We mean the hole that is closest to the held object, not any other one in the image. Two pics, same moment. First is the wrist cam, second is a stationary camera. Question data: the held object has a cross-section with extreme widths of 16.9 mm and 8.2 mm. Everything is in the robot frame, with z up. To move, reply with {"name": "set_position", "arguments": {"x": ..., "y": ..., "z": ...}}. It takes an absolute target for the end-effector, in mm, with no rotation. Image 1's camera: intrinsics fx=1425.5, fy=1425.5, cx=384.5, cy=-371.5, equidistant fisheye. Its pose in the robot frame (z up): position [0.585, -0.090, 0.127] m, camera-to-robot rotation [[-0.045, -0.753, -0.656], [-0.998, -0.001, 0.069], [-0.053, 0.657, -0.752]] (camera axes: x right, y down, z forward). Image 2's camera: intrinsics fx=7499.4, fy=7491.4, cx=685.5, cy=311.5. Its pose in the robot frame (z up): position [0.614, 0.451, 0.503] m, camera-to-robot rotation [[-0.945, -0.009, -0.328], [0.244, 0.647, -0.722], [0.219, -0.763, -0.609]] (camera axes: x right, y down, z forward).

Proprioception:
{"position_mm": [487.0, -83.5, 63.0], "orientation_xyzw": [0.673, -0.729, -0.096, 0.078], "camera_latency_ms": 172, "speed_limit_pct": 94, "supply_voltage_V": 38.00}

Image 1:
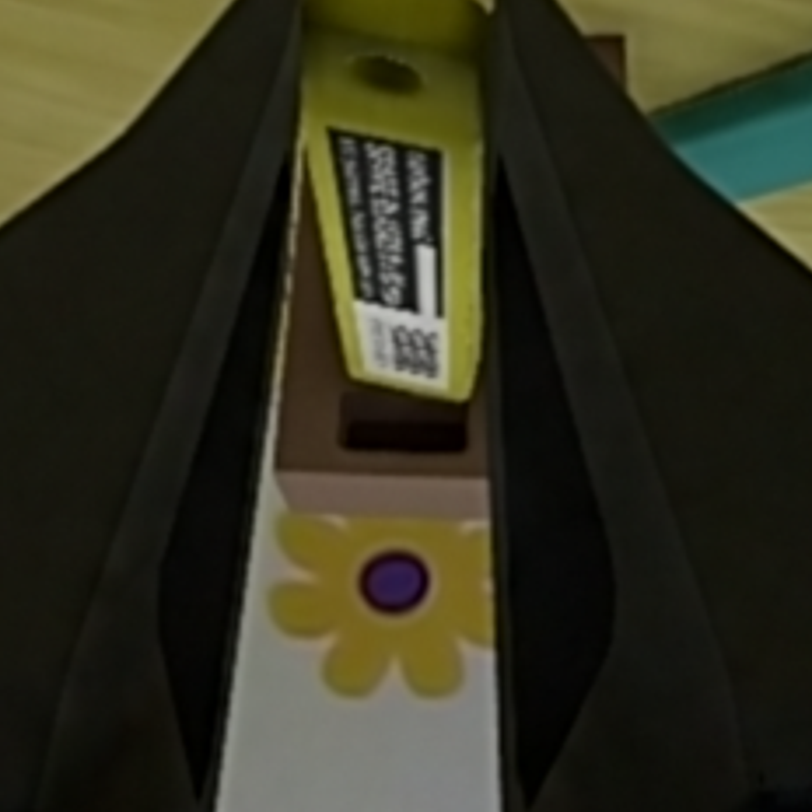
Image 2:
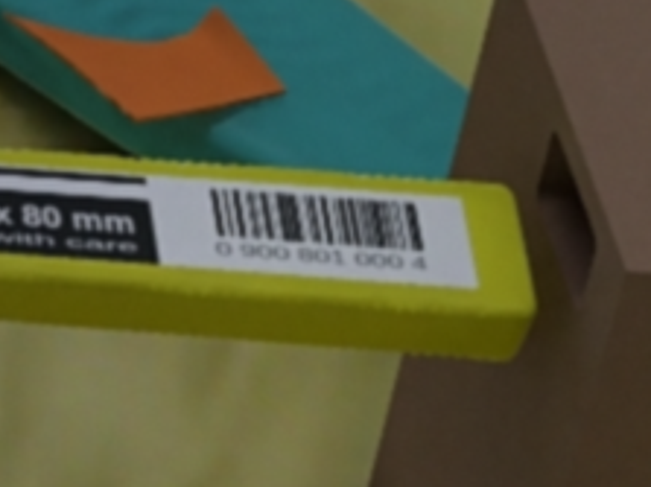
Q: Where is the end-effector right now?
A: [487.0, -83.5, 63.0]
